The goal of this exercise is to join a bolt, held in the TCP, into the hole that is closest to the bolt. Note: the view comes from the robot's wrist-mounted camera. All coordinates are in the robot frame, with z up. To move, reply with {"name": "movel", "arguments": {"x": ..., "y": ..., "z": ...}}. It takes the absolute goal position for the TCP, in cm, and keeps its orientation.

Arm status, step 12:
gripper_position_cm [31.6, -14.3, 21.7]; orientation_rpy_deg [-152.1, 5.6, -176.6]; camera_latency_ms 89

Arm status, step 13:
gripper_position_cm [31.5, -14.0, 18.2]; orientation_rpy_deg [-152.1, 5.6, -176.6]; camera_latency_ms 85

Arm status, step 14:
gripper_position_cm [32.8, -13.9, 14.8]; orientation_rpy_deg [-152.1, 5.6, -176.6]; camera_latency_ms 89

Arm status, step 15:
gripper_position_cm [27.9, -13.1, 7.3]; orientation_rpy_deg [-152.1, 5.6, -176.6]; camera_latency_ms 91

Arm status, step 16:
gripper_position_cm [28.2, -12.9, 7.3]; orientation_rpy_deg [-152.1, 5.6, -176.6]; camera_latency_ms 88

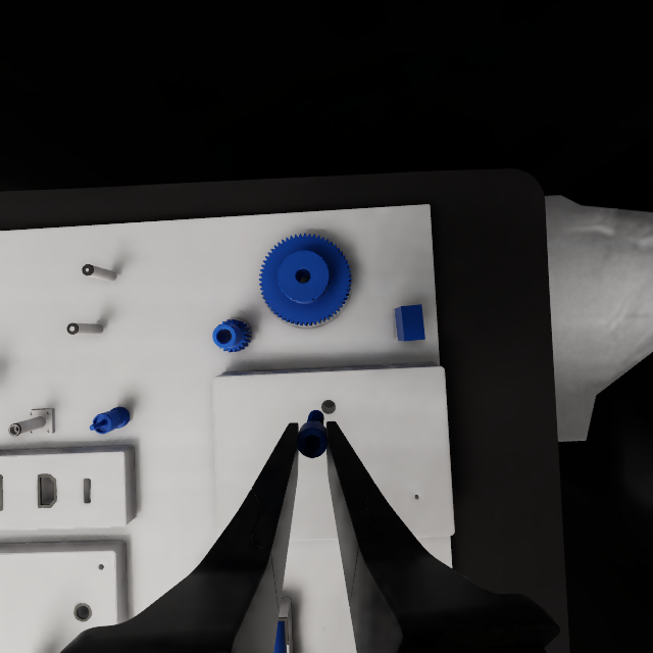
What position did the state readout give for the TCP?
[28.2, -12.9, 7.3]
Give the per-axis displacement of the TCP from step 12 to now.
[-3.4, 1.4, -14.4]
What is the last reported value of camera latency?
88 ms
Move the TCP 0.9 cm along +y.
{"name": "movel", "arguments": {"x": 28.2, "y": -12.0, "z": 7.3}}
